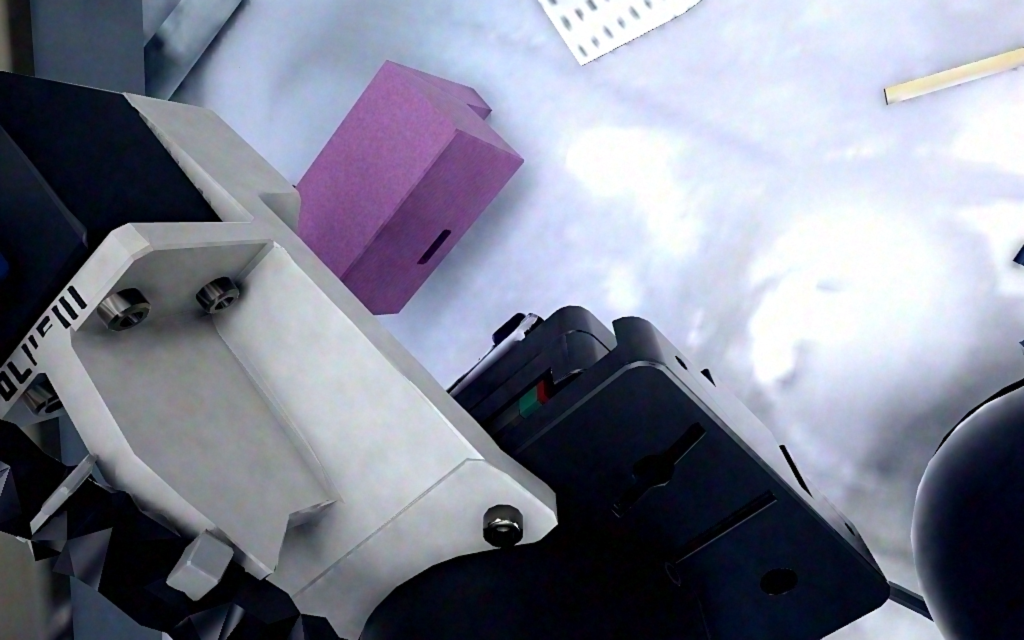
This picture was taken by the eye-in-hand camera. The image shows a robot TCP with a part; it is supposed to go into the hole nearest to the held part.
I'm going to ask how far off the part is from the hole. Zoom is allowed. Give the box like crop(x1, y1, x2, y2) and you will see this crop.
crop(350, 220, 560, 430)
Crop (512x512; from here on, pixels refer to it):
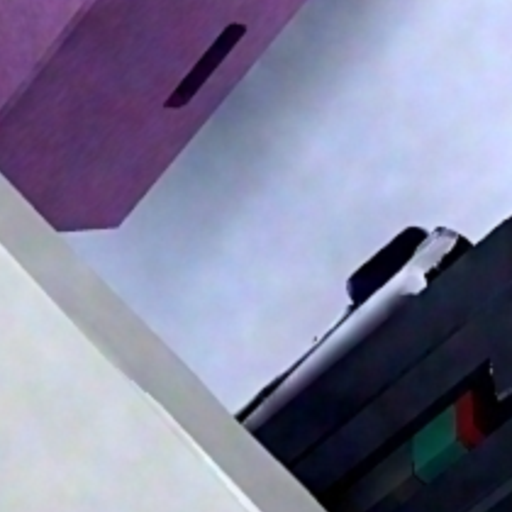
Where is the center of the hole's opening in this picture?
(205,66)
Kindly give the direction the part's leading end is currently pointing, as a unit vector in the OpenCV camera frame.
[-0.54, -0.78, 0.31]
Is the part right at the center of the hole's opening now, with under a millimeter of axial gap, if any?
No
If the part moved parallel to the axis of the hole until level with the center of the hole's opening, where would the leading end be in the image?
(200,61)
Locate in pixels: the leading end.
(382,252)
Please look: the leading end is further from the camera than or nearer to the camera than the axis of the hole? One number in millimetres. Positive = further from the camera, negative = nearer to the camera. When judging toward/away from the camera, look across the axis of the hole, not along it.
-2.4
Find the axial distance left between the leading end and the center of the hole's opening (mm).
34.1
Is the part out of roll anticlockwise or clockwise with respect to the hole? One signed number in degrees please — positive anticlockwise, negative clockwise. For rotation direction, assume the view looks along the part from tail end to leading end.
-1
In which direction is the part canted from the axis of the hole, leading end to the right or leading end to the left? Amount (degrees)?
9° right
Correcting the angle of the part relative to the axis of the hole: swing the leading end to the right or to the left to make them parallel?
Left
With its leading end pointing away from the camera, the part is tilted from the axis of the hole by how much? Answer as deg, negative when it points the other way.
5
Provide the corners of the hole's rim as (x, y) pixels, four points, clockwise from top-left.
(230,22), (251,25), (182,108), (160,107)
